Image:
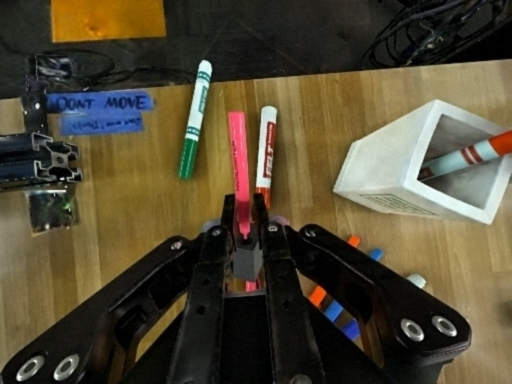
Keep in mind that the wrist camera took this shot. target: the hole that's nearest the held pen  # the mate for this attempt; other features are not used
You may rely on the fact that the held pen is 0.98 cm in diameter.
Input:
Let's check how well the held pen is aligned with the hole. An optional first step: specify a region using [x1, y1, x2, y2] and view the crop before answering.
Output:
[190, 180, 290, 280]
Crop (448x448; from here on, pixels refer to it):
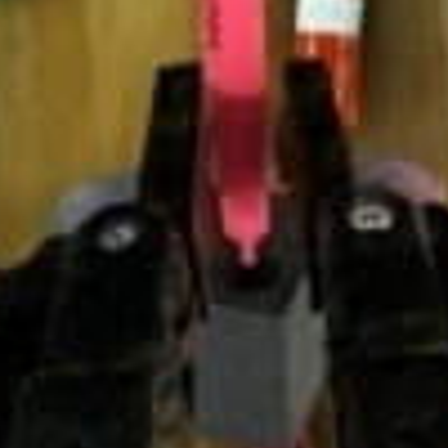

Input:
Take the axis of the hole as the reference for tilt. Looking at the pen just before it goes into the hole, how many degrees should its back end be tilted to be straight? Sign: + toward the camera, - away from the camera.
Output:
-9°

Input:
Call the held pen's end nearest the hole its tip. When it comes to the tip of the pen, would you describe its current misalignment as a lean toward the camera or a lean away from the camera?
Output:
Away

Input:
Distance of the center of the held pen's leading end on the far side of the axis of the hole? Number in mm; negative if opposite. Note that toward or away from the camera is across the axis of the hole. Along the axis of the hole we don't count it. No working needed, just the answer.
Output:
0.0

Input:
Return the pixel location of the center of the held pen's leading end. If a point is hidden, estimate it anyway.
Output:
(249, 263)

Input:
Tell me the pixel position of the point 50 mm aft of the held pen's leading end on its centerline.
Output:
(232, 30)

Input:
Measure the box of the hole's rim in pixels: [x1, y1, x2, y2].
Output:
[215, 251, 281, 292]

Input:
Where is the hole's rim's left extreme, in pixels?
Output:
(214, 274)

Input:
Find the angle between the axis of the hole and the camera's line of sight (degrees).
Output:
54°

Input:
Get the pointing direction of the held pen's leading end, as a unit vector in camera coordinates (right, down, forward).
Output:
[0.02, 0.87, 0.49]

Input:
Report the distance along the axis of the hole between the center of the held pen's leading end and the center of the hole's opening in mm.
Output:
1.7 mm

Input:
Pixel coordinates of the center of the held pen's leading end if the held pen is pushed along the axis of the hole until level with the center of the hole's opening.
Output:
(249, 271)

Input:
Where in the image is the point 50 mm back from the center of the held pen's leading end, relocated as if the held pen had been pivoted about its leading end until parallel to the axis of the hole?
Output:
(232, 12)
